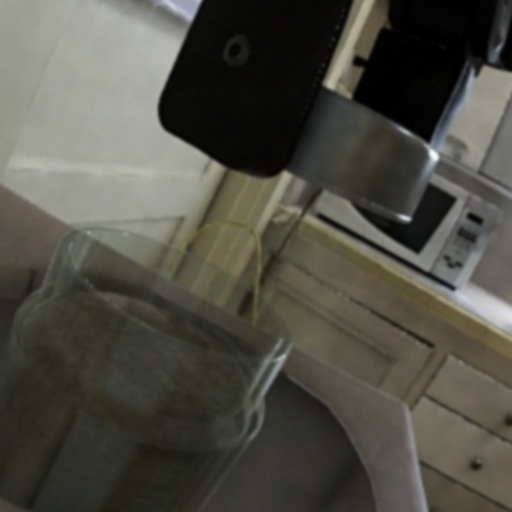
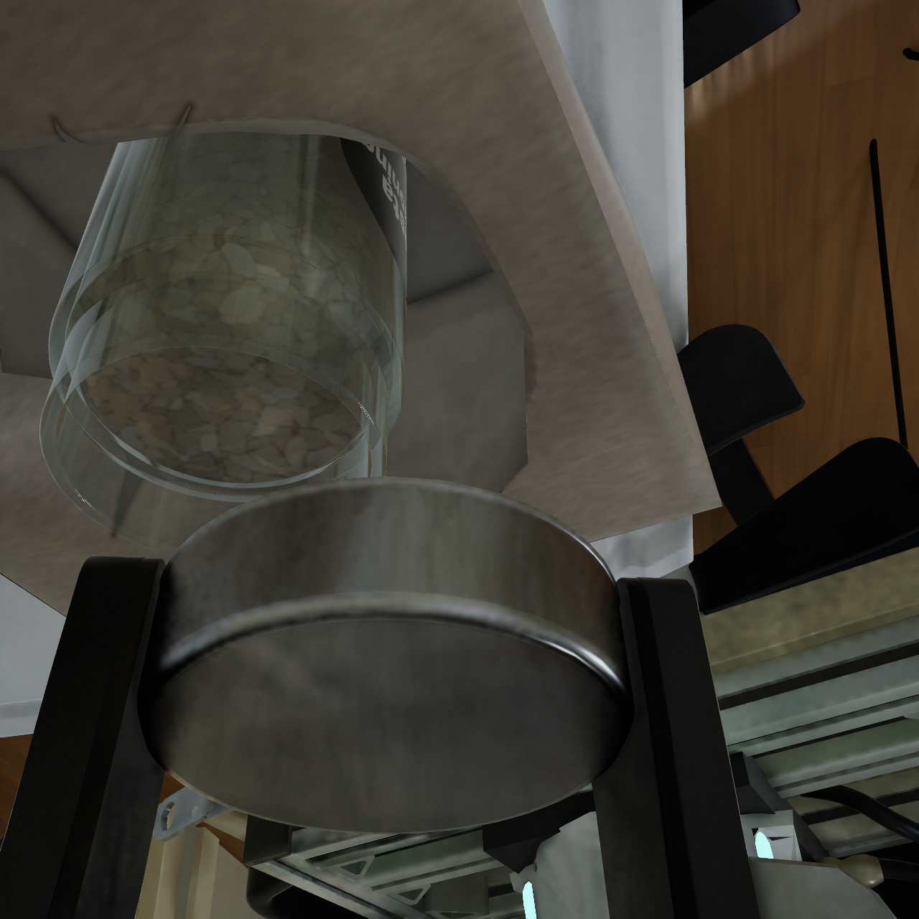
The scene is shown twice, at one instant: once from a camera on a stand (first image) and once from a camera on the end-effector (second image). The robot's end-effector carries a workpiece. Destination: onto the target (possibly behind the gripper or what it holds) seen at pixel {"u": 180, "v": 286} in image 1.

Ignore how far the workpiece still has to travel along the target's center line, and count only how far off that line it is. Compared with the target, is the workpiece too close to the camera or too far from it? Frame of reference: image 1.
Too far
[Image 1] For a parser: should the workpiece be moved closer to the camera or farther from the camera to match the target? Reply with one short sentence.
It should be moved closer to the camera.
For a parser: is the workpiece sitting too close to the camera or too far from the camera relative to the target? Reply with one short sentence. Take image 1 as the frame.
It is too far from the camera.
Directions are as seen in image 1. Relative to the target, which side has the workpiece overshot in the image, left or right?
Right
